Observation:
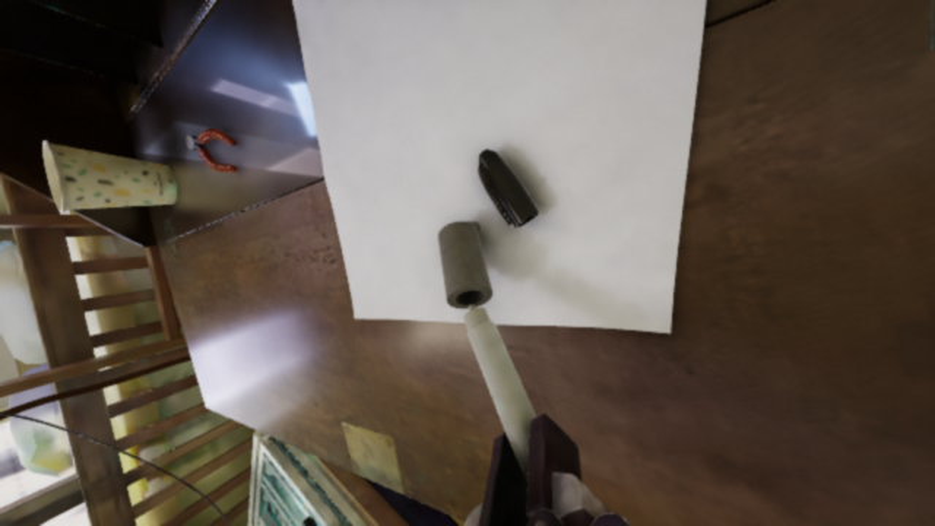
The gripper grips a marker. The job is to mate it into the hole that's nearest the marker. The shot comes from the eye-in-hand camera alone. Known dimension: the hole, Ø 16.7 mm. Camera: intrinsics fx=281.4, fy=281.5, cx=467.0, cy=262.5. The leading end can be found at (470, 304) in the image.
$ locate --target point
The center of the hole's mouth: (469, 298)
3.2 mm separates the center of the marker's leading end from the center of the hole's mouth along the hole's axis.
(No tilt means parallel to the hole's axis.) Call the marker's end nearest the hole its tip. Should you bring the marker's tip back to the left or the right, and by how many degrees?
The right, 10.5°

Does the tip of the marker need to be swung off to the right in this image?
Yes.
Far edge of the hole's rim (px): (471, 304)
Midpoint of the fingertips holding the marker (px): (534, 441)
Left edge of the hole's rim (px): (455, 300)
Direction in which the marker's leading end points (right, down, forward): [-0.34, -0.75, 0.57]
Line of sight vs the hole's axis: 62.0°
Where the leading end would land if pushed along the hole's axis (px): (469, 299)
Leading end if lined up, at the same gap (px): (470, 302)
